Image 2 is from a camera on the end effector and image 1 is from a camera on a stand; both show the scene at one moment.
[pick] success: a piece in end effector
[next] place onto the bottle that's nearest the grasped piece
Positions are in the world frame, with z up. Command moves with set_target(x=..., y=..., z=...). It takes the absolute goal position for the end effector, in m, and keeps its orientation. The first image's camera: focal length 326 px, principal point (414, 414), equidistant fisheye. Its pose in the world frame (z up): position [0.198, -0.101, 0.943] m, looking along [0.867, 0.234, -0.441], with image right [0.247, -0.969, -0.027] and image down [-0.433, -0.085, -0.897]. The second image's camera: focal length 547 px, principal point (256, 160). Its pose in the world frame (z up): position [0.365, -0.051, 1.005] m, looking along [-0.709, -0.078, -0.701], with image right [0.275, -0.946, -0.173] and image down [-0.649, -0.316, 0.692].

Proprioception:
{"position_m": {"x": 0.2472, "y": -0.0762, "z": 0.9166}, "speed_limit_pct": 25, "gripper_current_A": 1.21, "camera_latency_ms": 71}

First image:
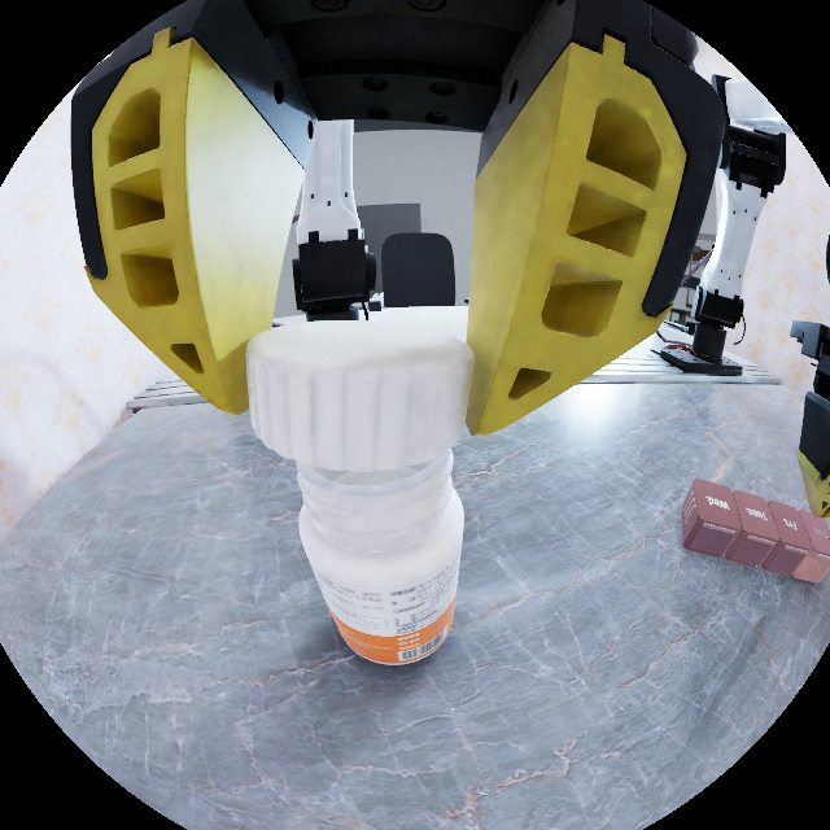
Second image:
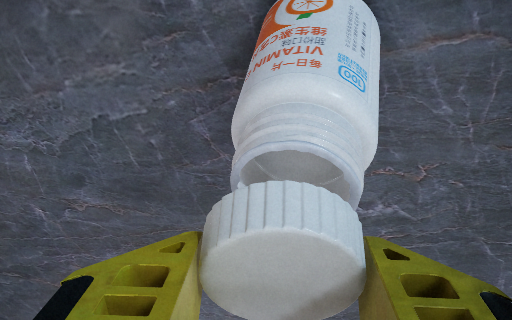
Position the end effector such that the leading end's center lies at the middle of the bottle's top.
set_target(x=0.2530, y=-0.0759, z=0.9058)

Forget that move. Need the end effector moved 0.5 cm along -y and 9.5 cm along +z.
set_target(x=0.2472, y=-0.0812, z=1.0116)

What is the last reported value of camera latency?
71 ms
